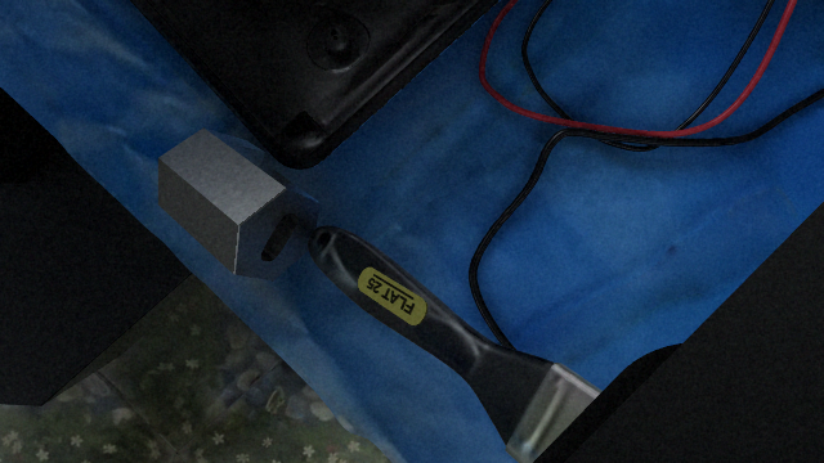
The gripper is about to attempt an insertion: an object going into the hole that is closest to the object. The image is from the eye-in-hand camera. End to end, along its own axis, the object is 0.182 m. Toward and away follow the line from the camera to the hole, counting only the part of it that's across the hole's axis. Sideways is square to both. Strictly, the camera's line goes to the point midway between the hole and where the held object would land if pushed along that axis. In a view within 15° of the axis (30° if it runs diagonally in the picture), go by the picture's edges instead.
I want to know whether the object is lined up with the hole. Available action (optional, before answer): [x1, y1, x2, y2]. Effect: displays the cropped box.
[240, 110, 500, 370]
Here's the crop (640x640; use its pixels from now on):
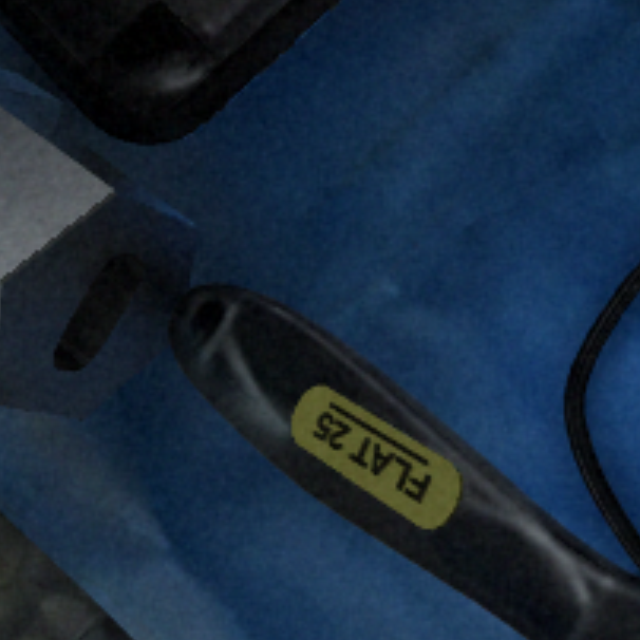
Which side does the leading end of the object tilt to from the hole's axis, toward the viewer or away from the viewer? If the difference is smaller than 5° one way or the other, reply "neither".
Away
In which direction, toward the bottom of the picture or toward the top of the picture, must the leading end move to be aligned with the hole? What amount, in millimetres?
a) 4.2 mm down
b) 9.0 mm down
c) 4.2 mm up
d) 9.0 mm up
b
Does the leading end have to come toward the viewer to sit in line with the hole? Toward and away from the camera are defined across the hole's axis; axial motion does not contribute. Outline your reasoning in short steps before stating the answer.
Leading end at [182, 307], hole at [99, 313]
Gap along the axis ≈ 1.2 mm
Pushed straight in, it lands at [177, 304]
Its miss has a component of 54.6 px away from the viewer
Scale that way ≈ 3.78 px/mm
Offset = 54.6 / 3.78 = 14.4 mm
So: Yes
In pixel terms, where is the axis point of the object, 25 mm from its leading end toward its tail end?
[264, 370]
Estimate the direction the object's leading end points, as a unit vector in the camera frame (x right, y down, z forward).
[-0.64, -0.38, 0.67]
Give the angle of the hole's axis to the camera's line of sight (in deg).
51
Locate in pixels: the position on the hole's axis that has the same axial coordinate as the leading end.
[103, 317]
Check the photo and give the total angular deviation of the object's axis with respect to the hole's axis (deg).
15
